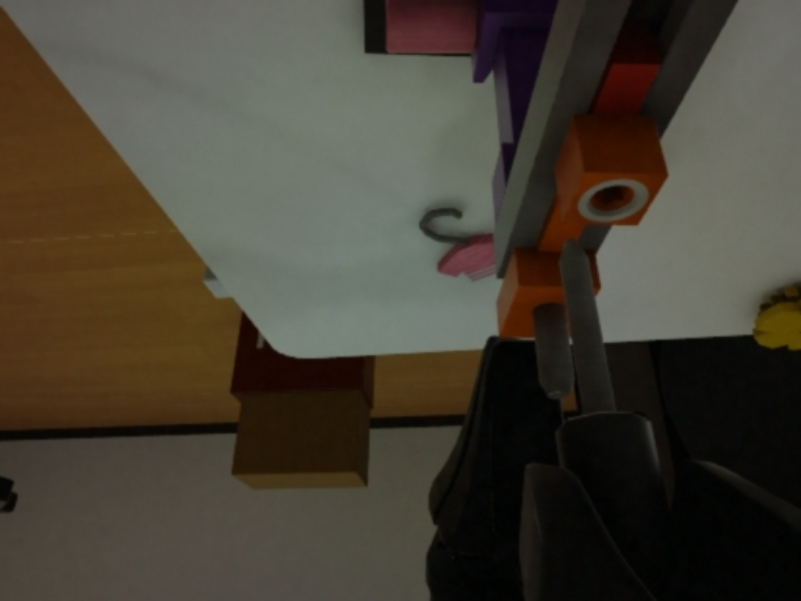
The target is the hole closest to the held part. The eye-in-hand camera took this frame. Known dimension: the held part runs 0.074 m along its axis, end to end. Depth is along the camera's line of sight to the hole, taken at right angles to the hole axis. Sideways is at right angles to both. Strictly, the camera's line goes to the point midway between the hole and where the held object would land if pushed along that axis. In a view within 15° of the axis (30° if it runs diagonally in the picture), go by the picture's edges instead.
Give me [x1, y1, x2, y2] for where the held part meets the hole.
[440, 170, 660, 390]
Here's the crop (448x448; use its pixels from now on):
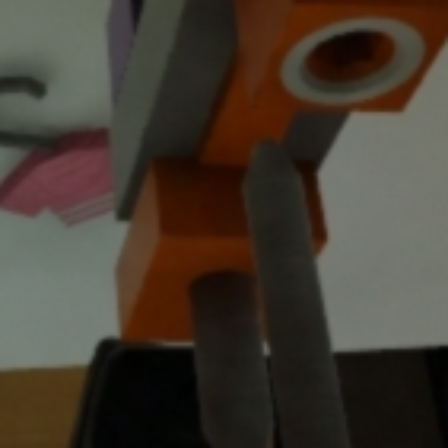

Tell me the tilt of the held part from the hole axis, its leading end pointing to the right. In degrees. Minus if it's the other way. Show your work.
Leading end at (264, 141)
30 mm back along its center line: (310, 410)
If it were straight, that would be at (304, 404)
The difference has a component of 4.4 px to the right
At about 10.91 px/mm, that's 4.4 / 10.91 = 0.4 mm
Its tail end leans asin(0.4 / 30) = 1° that way, so its leading end points to the left
Answer: -1

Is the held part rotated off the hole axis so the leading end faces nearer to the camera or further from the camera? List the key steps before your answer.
Leading end at (264, 141)
30 mm back along its center line: (310, 410)
If it were straight, that would be at (304, 404)
The difference has a component of 7.8 px further from the camera
At about 4.0 px/mm, that's 7.8 / 4.0 = 2.0 mm
Its tail end leans asin(2.0 / 30) = 4° that way, so its leading end points nearer to the camera
Answer: Nearer

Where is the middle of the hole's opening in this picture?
(351, 63)

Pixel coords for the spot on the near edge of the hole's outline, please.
(348, 34)

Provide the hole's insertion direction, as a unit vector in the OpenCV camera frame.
[0.01, -0.87, 0.49]

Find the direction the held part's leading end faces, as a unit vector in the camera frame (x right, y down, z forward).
[-0.03, -0.90, 0.44]

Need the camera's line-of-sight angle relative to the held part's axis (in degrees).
60

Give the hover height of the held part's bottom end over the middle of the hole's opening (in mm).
9.4

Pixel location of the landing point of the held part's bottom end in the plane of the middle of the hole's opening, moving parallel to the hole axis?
(254, 70)
